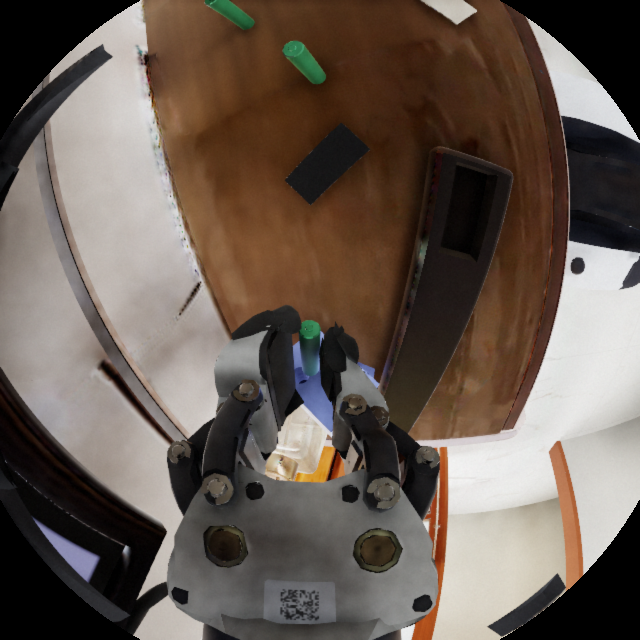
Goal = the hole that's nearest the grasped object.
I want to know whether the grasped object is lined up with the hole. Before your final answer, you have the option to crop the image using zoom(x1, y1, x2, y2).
zoom(260, 330, 360, 430)
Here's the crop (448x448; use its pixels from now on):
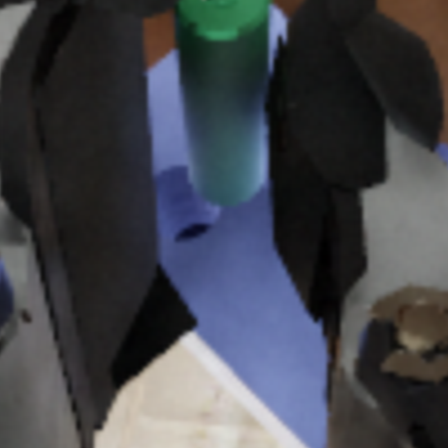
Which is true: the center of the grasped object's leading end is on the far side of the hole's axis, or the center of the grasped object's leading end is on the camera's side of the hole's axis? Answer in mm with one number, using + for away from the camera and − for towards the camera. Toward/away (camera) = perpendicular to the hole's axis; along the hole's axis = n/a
0.7
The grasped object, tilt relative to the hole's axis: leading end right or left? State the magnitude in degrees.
Left, 5 deg
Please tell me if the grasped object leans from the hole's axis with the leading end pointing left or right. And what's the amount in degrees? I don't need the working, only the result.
Left, 5 deg
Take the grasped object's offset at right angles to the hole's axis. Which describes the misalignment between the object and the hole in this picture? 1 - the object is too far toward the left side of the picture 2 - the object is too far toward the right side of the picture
2
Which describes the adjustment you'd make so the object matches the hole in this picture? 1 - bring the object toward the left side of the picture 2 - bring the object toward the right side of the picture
1
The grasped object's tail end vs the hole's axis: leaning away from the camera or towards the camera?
Away
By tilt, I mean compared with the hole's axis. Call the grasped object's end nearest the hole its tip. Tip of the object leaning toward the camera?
Yes
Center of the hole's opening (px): [181, 202]
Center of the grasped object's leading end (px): [226, 173]
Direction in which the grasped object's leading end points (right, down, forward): [-0.02, 0.58, 0.82]
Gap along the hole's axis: 4.2 mm
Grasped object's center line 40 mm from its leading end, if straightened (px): [195, 38]
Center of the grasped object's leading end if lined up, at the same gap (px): [177, 192]
